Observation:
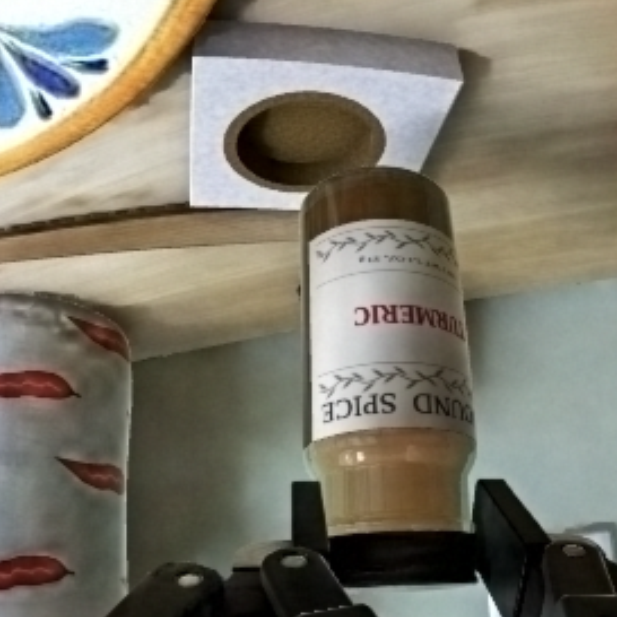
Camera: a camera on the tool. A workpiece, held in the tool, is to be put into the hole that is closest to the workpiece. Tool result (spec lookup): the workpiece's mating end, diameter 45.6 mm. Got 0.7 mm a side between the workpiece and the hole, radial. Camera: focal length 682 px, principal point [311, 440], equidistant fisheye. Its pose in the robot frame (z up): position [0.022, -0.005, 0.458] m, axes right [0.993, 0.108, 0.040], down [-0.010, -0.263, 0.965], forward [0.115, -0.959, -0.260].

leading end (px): [374, 206]
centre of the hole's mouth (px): [304, 146]
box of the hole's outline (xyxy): [236, 100, 373, 185]
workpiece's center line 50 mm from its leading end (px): [384, 358]
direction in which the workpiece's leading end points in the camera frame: [-0.02, -0.97, 0.26]
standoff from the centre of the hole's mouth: 35.6 mm
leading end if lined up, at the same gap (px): [308, 231]
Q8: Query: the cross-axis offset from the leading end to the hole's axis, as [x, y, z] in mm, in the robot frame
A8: [-18.6, -15.1, 0.0]
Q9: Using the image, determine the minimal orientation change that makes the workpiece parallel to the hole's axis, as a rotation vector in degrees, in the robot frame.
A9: [0, 1, 0]
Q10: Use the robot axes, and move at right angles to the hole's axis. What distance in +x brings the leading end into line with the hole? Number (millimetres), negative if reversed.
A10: -18.6
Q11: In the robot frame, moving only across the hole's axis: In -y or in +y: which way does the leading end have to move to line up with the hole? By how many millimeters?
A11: -y, 15.1 mm
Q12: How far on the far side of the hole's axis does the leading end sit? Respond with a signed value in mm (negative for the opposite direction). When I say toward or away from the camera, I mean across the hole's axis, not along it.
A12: -11.5
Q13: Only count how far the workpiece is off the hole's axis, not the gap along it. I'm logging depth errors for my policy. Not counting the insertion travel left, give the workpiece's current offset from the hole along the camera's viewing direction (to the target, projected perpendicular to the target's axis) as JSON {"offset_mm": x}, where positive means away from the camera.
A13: {"offset_mm": -11.5}
